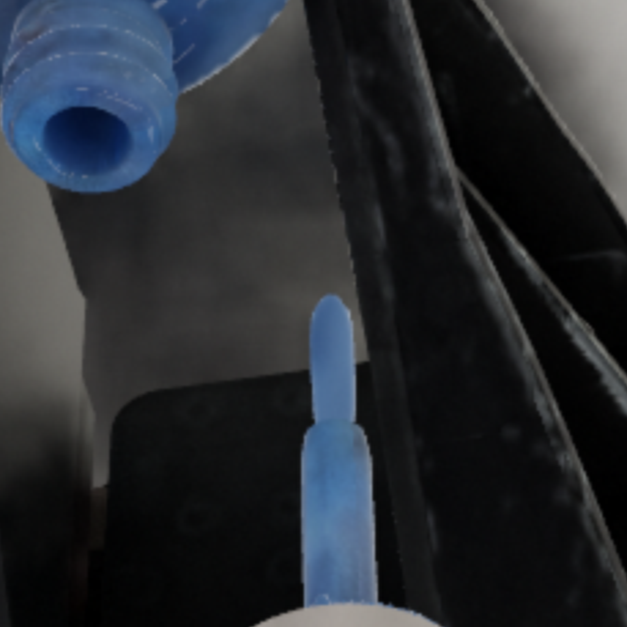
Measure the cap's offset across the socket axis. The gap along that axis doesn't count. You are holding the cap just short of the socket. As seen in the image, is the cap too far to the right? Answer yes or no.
Yes

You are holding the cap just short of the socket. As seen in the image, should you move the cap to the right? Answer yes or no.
No

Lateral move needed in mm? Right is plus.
-18 mm

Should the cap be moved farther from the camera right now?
No

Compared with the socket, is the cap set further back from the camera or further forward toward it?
Further back
